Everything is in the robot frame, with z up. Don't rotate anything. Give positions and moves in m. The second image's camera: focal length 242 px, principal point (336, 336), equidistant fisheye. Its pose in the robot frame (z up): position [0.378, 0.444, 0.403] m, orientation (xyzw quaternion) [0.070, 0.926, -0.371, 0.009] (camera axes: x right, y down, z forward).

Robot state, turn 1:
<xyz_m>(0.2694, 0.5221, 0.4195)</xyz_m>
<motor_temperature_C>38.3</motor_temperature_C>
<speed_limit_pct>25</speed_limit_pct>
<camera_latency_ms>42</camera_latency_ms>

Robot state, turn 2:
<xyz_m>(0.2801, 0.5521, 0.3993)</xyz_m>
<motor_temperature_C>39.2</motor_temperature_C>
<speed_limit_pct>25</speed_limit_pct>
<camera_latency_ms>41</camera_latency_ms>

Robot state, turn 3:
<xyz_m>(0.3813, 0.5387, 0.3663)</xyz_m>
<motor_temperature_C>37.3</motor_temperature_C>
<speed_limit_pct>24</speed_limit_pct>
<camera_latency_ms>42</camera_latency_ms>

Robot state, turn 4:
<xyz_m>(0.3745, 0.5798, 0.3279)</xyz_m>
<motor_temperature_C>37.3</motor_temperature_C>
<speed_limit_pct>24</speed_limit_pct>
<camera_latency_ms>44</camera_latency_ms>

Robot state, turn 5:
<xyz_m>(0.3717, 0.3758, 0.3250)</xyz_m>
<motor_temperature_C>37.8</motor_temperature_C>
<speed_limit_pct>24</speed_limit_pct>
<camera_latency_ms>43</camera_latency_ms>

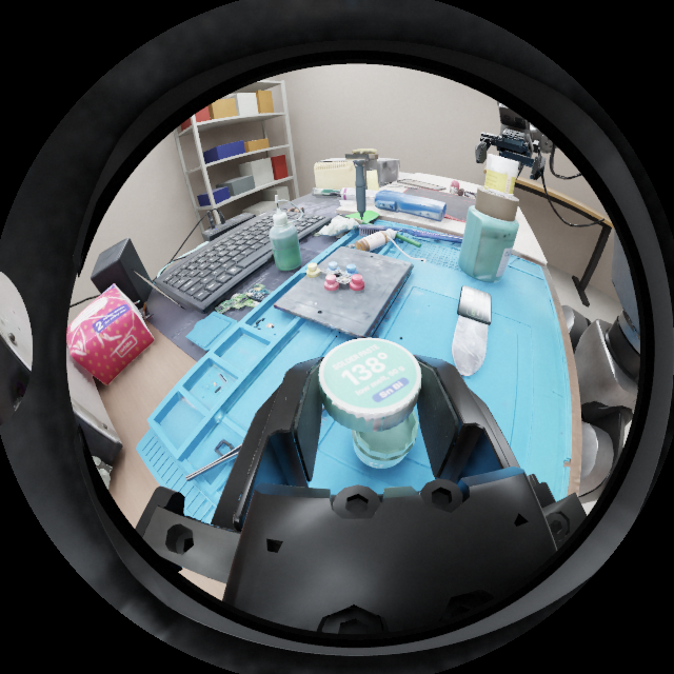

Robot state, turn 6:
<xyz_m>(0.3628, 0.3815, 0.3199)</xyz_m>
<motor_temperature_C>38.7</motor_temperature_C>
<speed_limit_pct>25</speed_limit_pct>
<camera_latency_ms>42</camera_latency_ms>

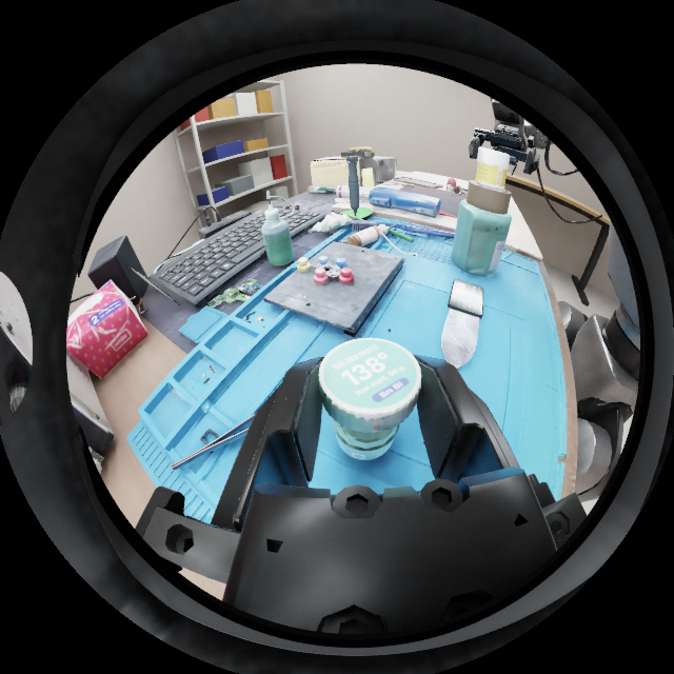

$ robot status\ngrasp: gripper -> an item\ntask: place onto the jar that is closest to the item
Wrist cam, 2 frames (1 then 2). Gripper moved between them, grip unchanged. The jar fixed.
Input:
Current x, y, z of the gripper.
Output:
(0.3628, 0.3815, 0.3199)
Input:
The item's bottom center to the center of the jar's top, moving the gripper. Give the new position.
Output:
(0.3623, 0.3790, 0.2958)
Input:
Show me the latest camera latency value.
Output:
42 ms
